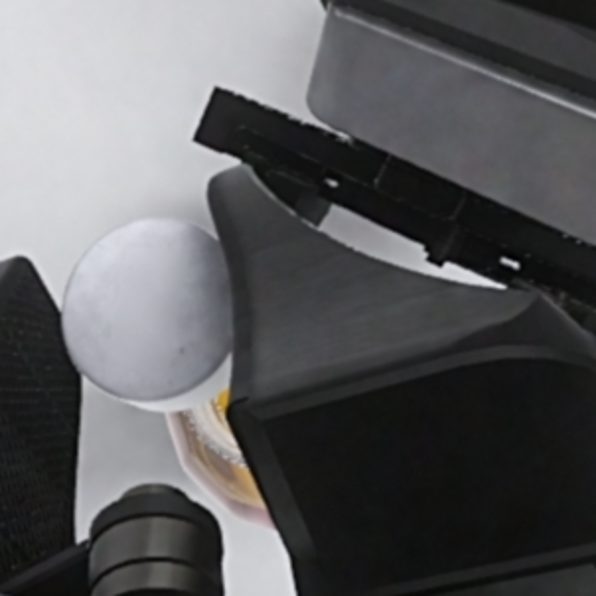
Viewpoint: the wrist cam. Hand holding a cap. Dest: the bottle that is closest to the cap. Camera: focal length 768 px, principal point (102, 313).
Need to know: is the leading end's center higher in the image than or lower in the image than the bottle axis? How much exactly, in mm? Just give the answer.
11 mm higher
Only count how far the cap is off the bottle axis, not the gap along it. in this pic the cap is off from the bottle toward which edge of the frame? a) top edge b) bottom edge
a
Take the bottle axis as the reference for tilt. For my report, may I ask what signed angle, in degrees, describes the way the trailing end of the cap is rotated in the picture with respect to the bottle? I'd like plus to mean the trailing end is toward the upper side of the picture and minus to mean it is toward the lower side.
+5.8°
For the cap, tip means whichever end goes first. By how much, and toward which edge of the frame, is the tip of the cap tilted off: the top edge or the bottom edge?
5.8° toward the bottom edge
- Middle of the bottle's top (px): (253, 387)
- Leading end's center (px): (169, 323)
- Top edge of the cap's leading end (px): (171, 239)
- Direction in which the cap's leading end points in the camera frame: [0.37, 0.24, 0.90]
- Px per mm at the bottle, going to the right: 5.9
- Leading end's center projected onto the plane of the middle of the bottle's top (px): (179, 328)
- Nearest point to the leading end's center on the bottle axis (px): (246, 384)
